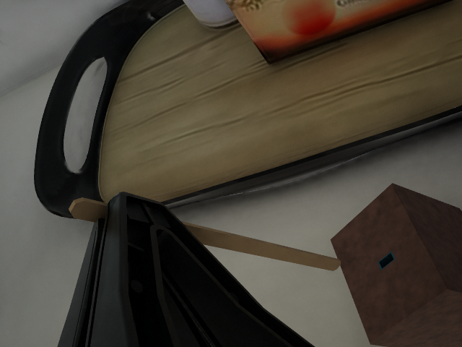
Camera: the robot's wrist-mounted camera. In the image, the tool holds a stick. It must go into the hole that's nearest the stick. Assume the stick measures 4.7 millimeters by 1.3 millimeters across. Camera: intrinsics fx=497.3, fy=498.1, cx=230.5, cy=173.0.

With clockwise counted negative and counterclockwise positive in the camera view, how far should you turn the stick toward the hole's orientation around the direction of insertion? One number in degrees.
-18°
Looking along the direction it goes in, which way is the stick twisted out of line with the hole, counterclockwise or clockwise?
It's twisted 18° counterclockwise out of line.
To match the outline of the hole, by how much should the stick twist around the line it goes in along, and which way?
Clockwise, 18°.
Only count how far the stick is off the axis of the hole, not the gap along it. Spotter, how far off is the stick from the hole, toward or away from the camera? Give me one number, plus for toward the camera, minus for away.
-3.5 mm
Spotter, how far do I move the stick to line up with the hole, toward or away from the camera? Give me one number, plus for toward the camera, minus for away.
+3.5 mm
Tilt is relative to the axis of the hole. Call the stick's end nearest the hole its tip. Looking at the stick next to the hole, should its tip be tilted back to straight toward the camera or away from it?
Its tip should be tilted back toward the camera.
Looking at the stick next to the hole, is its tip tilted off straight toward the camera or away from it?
Its tip is tilted off away from the camera.
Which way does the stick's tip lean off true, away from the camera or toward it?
Away
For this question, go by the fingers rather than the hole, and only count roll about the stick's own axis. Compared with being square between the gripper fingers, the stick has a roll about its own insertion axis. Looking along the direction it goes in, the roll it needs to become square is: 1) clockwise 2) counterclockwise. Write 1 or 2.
1
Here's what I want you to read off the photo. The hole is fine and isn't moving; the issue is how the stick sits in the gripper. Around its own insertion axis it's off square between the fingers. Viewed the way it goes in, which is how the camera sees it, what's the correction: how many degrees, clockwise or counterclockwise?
12 degrees clockwise
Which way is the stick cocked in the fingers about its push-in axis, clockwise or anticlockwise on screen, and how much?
anticlockwise, 12°
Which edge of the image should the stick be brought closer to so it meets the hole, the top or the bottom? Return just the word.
top
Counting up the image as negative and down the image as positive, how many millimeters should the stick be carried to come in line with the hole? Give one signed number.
-6.1 mm
